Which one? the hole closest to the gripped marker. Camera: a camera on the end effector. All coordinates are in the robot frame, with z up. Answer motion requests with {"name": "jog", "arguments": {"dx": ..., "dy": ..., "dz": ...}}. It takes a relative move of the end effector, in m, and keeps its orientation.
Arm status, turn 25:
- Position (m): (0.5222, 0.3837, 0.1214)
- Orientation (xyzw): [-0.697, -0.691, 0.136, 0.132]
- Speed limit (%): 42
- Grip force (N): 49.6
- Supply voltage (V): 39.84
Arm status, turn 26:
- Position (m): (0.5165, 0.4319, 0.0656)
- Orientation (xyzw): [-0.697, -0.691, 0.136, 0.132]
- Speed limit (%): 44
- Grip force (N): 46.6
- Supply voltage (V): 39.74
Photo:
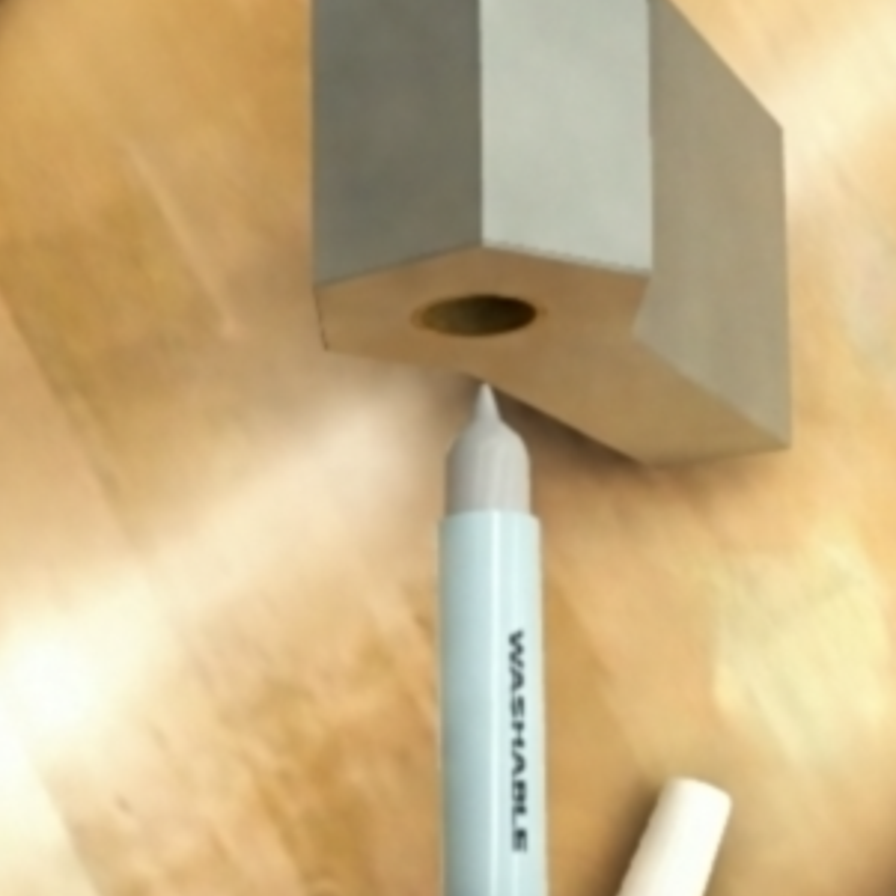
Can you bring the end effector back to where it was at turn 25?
{"name": "jog", "arguments": {"dx": 0.0057, "dy": -0.0482, "dz": 0.0558}}
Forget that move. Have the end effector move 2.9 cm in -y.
{"name": "jog", "arguments": {"dx": 0.0000, "dy": -0.0290, "dz": 0.0000}}
